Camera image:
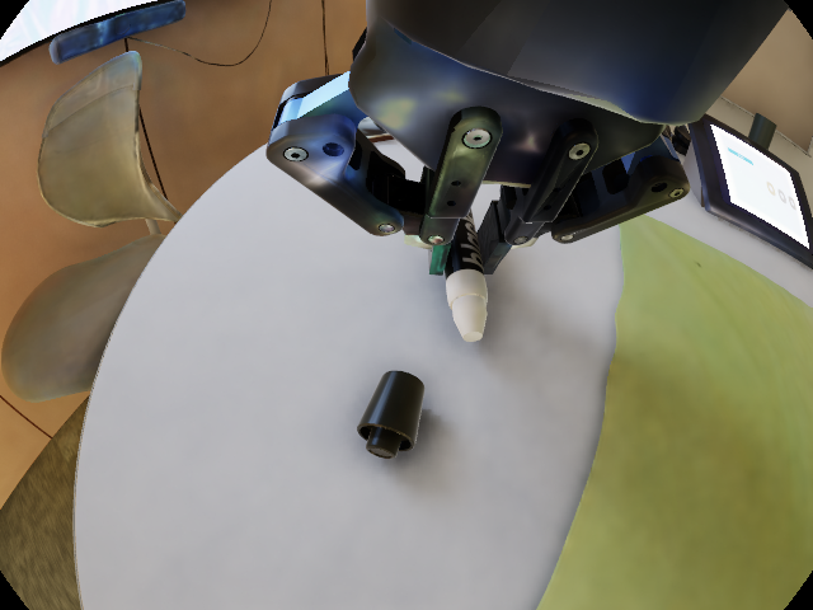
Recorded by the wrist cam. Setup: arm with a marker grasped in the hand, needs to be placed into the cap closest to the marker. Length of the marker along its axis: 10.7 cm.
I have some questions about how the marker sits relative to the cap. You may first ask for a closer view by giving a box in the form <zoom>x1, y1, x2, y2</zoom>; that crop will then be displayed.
<zoom>310, 190, 590, 470</zoom>
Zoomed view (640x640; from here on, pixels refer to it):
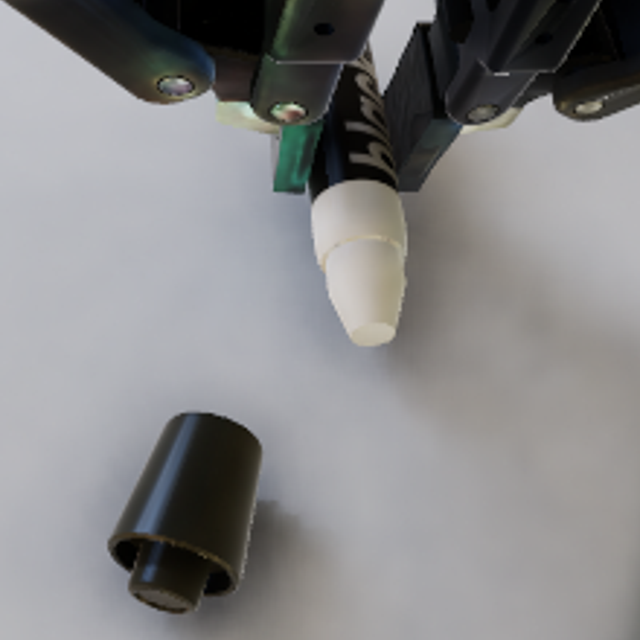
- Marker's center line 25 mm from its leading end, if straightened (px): (387,241)
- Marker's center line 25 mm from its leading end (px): (358,223)
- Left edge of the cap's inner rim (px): (168,429)
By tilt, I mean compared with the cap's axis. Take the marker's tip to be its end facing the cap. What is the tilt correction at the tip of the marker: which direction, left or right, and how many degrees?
Left, 15°
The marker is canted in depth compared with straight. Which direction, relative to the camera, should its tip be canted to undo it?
Toward the camera
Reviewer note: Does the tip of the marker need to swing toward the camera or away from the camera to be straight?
The tip needs to swing 9° toward the camera.
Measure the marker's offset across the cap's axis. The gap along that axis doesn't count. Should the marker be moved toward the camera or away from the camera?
away from the camera
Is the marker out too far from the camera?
No
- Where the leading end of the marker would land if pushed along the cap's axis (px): (348,469)
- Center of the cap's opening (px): (213,441)
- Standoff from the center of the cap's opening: 28.0 mm
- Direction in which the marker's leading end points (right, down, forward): [0.00, 0.81, -0.58]
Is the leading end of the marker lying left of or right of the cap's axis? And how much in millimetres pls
21.5 mm right
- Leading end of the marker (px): (372,334)
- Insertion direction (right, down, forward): [-0.26, 0.68, -0.68]
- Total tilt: 18°
